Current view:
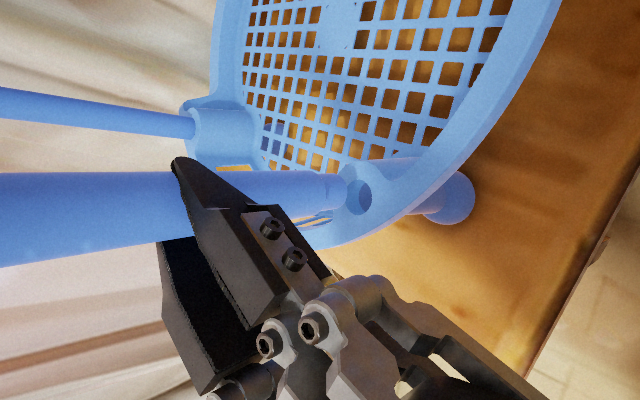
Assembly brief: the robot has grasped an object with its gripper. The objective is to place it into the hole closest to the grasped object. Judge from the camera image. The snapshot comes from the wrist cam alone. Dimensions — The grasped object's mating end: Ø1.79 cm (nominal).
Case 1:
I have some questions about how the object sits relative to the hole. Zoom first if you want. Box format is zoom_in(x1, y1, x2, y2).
zoom_in(180, 70, 430, 320)
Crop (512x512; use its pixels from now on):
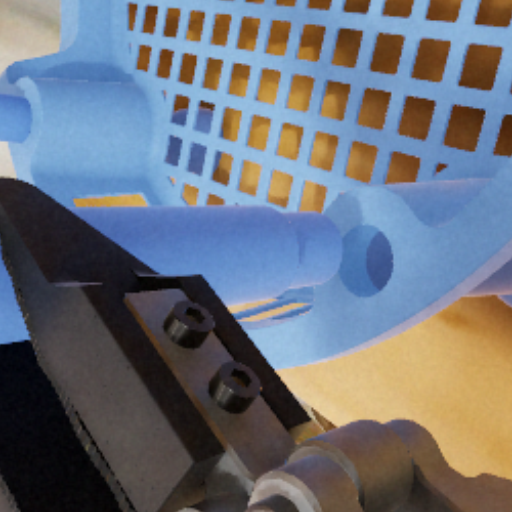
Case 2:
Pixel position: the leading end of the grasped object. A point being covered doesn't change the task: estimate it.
(314, 248)
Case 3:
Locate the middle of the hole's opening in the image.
(363, 260)
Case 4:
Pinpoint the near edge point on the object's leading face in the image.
(345, 247)
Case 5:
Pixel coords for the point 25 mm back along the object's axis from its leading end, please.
(247, 253)
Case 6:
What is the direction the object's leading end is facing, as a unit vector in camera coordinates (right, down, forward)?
[0.62, -0.07, 0.78]
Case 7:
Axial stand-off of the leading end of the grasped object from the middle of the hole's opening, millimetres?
16.4 mm
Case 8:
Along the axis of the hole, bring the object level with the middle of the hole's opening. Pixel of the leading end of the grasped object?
(358, 248)
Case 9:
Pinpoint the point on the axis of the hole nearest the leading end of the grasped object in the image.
(320, 260)
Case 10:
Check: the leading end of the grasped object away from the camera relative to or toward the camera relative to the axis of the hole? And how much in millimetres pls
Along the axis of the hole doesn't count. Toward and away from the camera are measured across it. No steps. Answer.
2.0 mm away
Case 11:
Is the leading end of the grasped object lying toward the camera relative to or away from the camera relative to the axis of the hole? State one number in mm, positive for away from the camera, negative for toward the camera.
+2.0
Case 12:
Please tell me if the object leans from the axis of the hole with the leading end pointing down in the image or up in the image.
Up
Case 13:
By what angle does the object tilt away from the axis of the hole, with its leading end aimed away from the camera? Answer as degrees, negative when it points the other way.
+7
